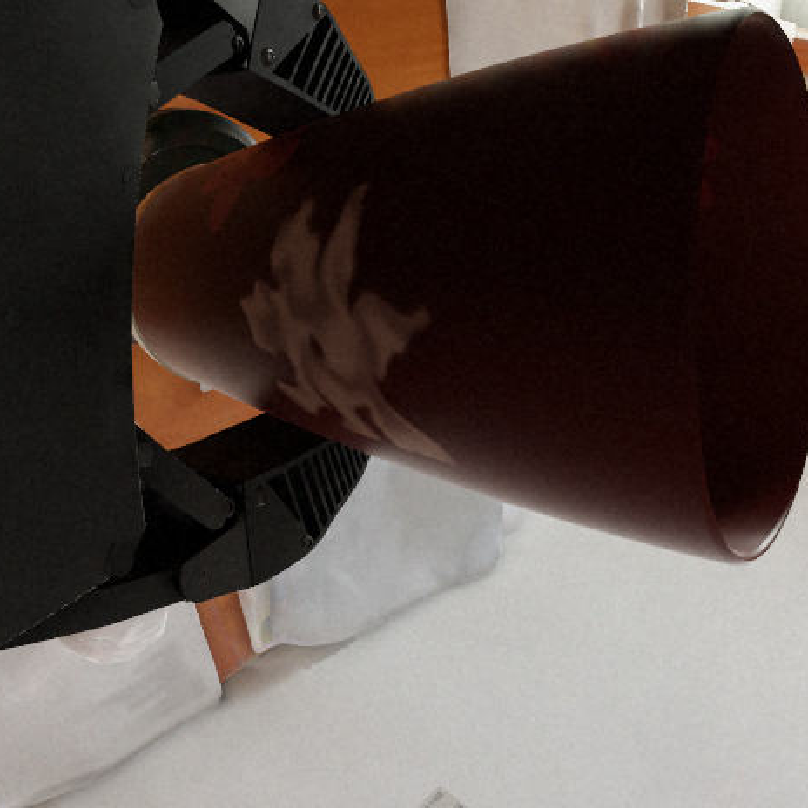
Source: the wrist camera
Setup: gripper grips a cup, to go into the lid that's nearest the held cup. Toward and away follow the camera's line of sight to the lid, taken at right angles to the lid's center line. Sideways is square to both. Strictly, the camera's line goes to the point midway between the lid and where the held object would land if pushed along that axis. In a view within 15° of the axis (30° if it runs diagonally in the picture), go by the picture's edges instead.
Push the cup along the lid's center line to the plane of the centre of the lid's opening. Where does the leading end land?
(162, 240)
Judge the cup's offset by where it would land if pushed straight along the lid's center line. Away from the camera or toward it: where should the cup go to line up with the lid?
Away from it
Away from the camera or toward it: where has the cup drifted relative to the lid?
Toward it
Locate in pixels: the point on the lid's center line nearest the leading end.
(237, 271)
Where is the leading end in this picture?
(207, 273)
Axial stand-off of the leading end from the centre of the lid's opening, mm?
38.9 mm
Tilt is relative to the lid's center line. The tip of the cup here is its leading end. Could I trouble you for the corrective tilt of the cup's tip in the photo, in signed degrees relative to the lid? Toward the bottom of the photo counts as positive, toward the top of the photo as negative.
-15°
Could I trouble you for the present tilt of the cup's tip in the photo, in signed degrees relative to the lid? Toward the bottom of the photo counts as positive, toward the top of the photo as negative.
+15°
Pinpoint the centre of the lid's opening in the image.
(189, 238)
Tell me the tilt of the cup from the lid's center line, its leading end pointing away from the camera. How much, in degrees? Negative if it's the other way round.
+8
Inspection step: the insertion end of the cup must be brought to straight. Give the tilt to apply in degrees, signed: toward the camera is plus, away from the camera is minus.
8°
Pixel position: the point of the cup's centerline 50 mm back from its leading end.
(294, 275)
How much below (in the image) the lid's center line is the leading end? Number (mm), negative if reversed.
+6.1
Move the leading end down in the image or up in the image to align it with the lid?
Up
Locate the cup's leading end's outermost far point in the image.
(279, 318)
